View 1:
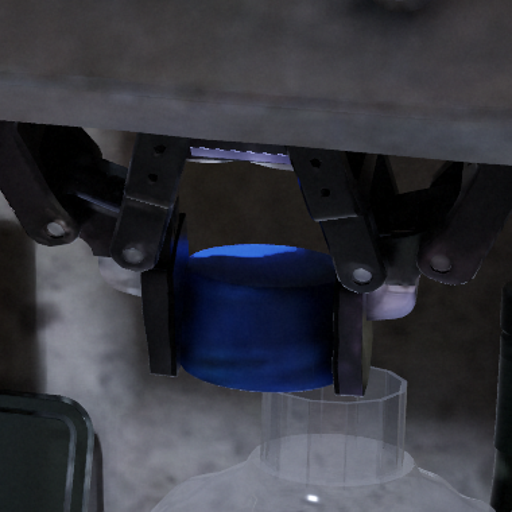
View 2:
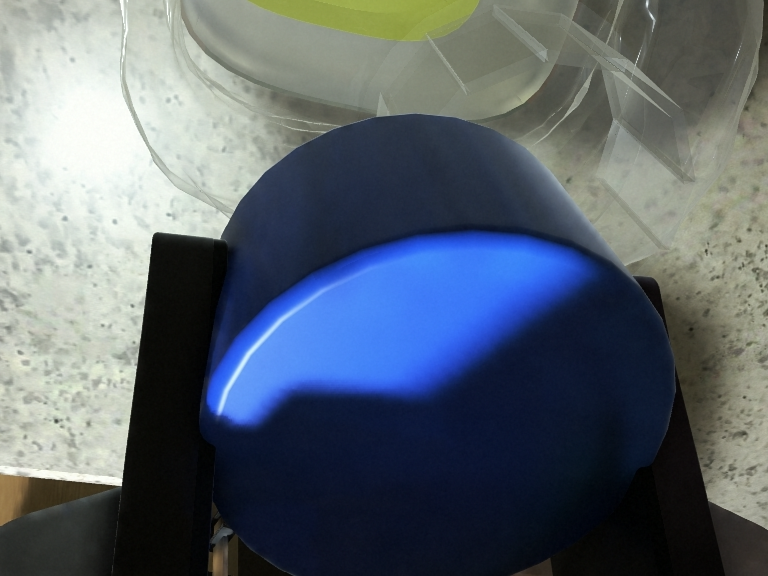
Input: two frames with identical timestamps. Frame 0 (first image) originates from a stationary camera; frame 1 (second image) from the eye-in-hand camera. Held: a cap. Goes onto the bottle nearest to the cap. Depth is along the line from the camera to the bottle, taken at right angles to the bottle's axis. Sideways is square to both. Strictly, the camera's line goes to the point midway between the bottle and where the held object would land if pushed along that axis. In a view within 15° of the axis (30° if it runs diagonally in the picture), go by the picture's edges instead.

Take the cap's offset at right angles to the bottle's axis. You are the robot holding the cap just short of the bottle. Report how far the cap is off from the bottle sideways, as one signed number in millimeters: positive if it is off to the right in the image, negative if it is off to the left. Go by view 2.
-19 mm
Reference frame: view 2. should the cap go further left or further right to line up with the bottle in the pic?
further right
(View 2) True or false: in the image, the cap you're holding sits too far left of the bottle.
True
